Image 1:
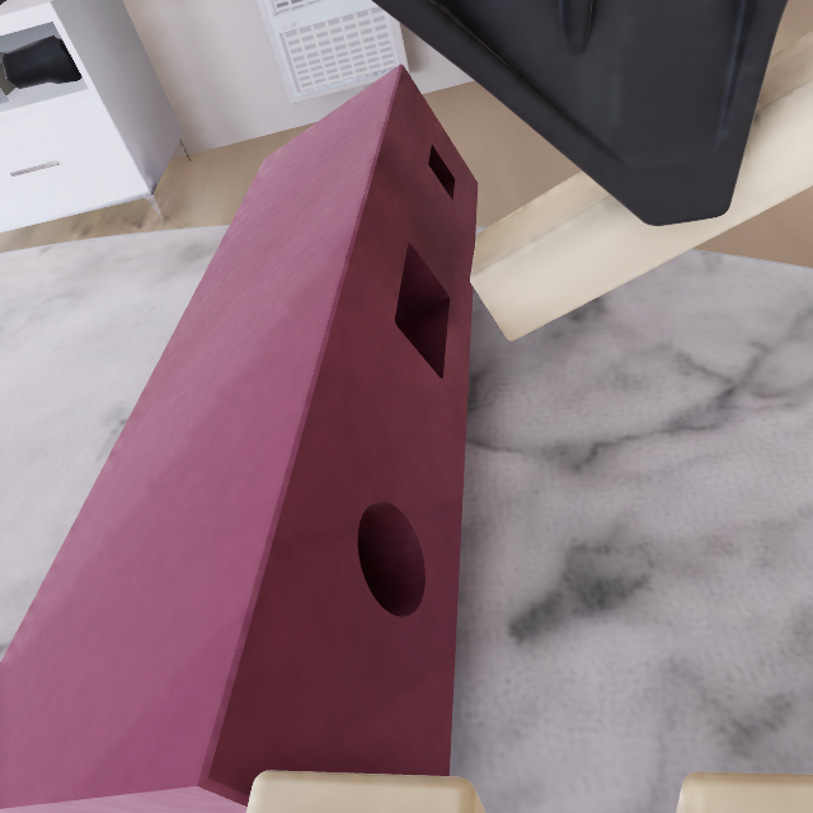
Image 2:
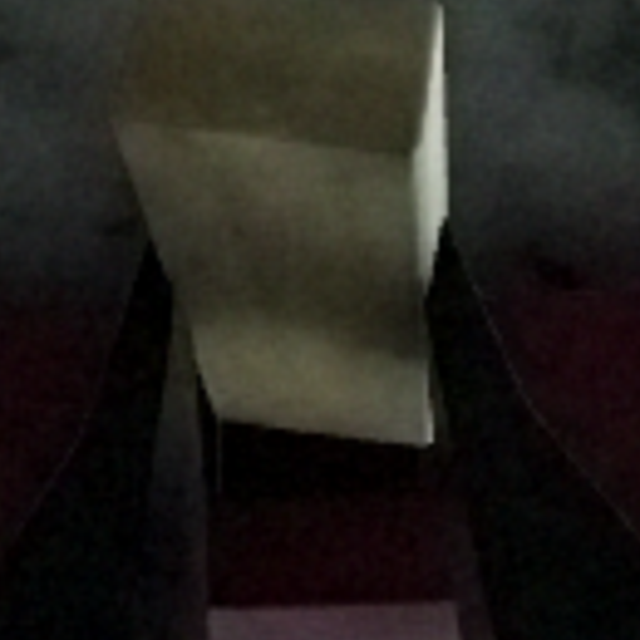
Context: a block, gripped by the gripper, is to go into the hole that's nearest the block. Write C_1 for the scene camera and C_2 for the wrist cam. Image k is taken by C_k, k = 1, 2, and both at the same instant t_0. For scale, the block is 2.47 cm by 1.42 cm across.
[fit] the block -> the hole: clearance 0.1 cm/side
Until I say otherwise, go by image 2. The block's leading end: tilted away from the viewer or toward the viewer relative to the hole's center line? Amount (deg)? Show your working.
If it were straight, the block would be seen about 21° from end-on
It's seen about 20° from end-on
Its tail end leans 21 - 20 = 1° toward the viewer, so its leading end points away from the viewer
So: away, 1°
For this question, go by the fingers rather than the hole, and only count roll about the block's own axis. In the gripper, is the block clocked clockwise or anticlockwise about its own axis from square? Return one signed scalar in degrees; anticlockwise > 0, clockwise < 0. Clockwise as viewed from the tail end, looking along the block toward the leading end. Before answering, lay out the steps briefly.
Across its leading end, its midline runs from [226, 364] to [440, 391]
Square in the fingers, that would run from [224, 387] to [440, 367]
So it's rolled about 13° clockwise
So: -13
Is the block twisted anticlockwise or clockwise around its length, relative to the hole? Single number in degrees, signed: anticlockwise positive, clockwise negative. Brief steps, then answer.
Across its leading end, its midline runs from [226, 364] to [440, 391]
Matched to the hole, that would run from [224, 385] to [440, 369]
So it's rolled about 12° clockwise
So: -12
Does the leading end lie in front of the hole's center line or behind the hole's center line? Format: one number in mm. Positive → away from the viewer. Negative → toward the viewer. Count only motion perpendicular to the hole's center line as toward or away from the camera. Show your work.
Image 2: leading end at [332, 378], hole at [328, 433]
Image 1: leading end at [490, 286], hole at [425, 308]
Let g be the gap along the axis, d the offset away from image 2's camera, and s the offset to the right in image 2
s ≈ -0.3 mm
In image 2 it looks 6.4 mm out along the axis: 0.34 g + 0.94 d = 6.4
In image 1 it looks 13.0 mm out along the axis: 0.92 g + 0.15 d - 0.36 s = 13.0
Solving: g = 13.7 mm, d = 1.8 mm
So: 1.8
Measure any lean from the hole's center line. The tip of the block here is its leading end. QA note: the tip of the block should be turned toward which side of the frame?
Left
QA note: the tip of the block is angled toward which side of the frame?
Right
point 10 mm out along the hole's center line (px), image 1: [468, 287]
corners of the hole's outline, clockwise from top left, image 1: [408, 240], [450, 296], [442, 381], [394, 322]
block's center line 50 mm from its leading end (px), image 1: [762, 133]
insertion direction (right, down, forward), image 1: [-0.82, 0.34, 0.46]
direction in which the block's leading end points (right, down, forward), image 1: [-0.82, 0.42, 0.40]
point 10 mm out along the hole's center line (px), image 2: [332, 404]
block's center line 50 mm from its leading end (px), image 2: [299, 193]
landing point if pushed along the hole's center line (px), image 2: [328, 418]
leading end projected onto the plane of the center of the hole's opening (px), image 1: [430, 315]
